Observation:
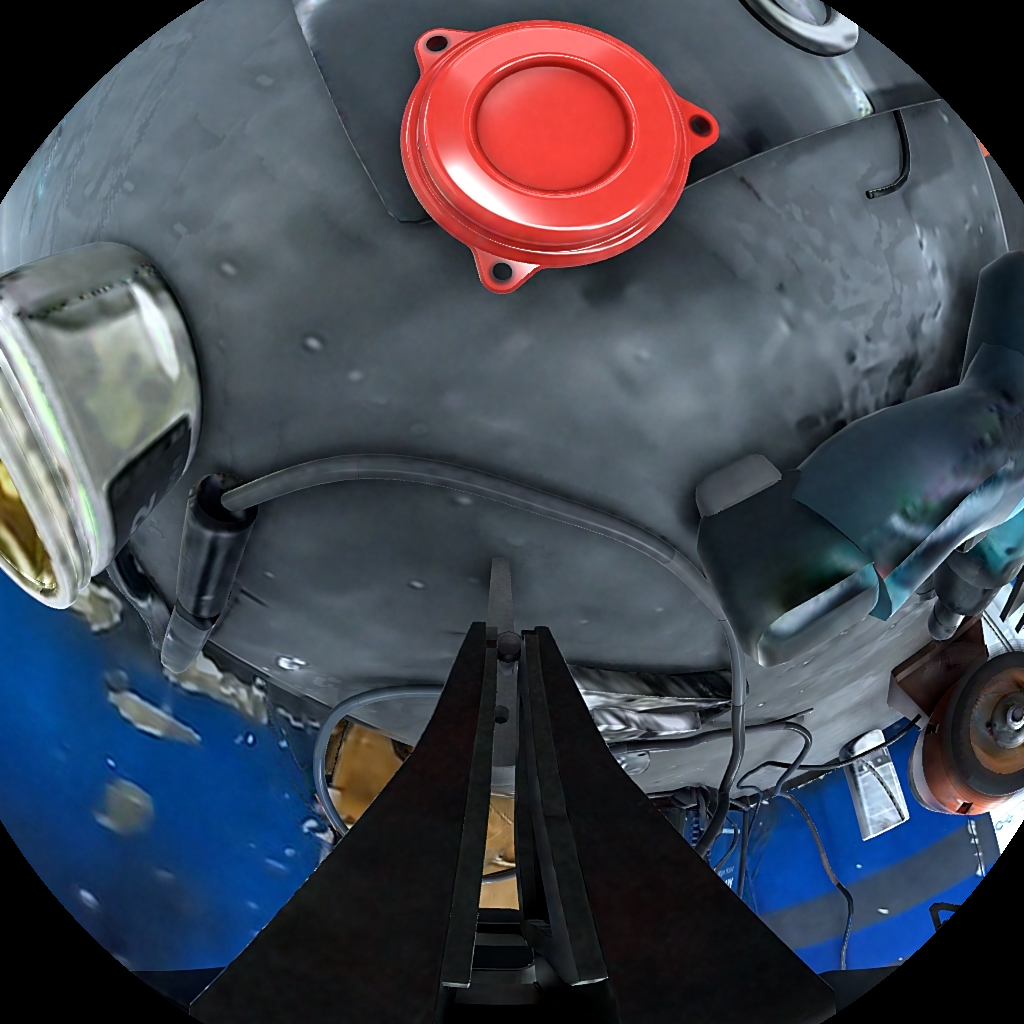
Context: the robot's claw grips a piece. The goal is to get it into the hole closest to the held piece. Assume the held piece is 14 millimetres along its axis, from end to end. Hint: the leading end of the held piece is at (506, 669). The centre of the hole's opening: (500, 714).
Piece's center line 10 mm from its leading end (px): (508, 649)
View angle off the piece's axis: 26 degrees
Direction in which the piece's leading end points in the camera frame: [-0.04, 0.74, 0.68]
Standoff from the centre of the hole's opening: 26.0 mm
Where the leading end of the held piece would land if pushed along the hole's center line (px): (502, 713)

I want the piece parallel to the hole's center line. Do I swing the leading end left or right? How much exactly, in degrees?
0 degrees

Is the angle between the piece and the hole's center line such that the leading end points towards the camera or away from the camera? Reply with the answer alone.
Away

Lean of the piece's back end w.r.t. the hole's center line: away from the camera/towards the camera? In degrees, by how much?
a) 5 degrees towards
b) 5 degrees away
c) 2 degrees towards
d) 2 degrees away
a

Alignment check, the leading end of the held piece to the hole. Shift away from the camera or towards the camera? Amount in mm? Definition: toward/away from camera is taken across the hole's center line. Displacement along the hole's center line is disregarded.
Towards, 0.2 mm
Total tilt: 5 degrees
